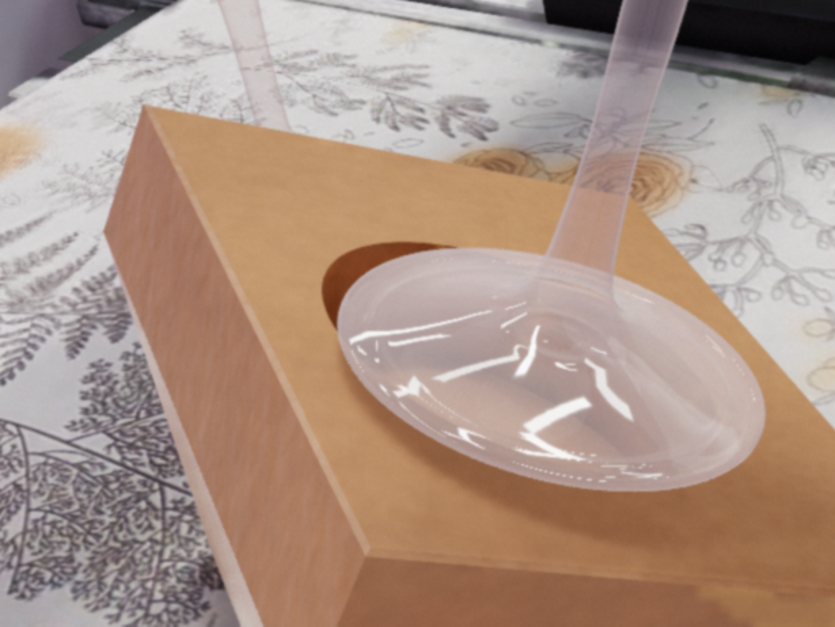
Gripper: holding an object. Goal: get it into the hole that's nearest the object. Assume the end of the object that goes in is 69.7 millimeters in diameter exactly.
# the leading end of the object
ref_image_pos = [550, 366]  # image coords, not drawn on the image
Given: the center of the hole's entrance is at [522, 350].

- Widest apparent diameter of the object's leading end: 439 px
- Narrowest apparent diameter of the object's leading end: 211 px
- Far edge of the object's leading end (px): [585, 276]
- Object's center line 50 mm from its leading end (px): [633, 81]
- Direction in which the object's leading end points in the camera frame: [-0.21, 0.86, 0.47]
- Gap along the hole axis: 8.0 mm
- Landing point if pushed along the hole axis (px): [531, 407]
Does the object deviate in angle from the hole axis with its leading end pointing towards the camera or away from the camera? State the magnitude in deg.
Away, 4.6°
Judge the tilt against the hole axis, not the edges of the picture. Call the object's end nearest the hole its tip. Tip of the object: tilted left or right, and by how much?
Right by 6.5°
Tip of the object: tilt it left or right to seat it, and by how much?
Left by 6.5°
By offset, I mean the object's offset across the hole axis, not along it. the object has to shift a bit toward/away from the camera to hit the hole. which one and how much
away, 19.4 mm
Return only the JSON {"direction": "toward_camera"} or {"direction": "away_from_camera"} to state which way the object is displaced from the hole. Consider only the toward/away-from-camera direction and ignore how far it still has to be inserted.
{"direction": "toward_camera"}
